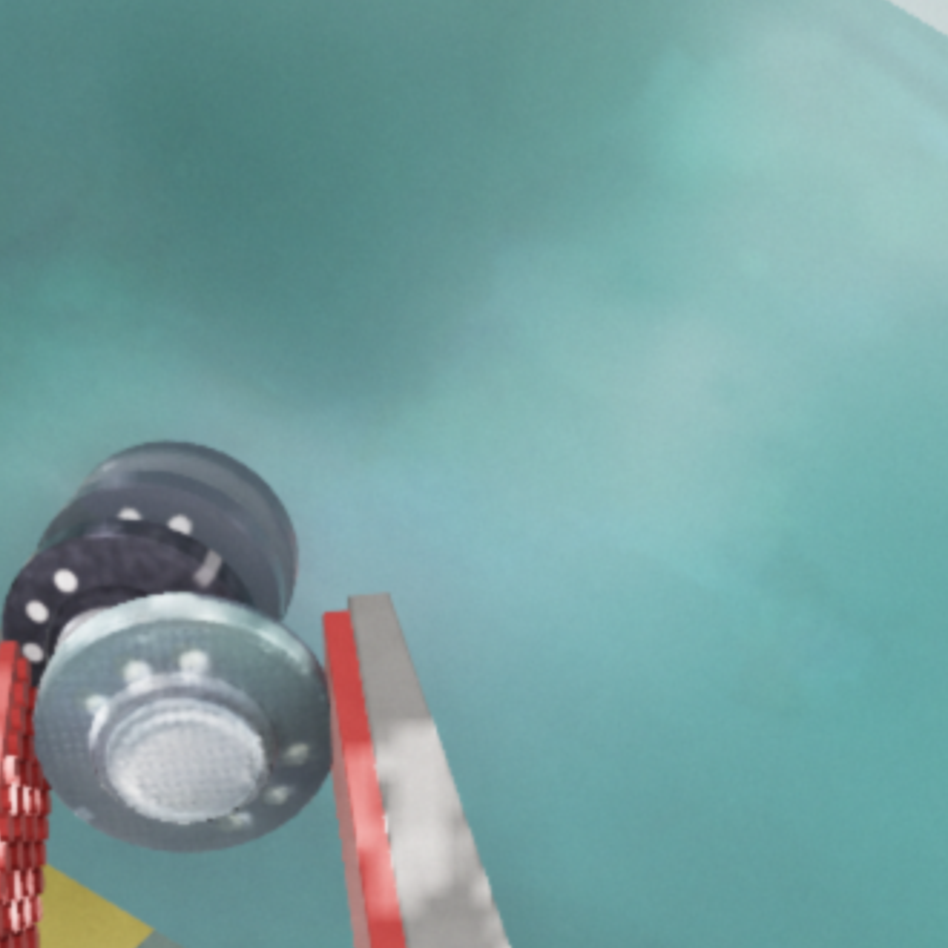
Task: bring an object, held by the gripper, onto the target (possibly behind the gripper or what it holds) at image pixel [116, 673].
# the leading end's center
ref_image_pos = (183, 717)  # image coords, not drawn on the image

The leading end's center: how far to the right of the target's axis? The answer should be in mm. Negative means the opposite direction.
10

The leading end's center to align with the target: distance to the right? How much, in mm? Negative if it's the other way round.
-10

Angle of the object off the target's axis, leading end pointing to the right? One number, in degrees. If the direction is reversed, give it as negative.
-11

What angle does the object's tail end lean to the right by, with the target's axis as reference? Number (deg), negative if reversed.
11

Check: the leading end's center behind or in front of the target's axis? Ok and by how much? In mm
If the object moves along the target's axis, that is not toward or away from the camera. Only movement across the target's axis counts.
in front, 6 mm

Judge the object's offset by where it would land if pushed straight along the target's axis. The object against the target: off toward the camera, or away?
toward the camera

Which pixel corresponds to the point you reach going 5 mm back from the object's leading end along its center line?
(183, 743)

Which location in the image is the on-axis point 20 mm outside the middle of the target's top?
(72, 766)

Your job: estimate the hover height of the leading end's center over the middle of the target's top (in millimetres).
10 mm

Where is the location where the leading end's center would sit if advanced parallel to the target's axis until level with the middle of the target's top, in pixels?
(201, 671)

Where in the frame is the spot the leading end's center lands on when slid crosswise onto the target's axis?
(95, 718)
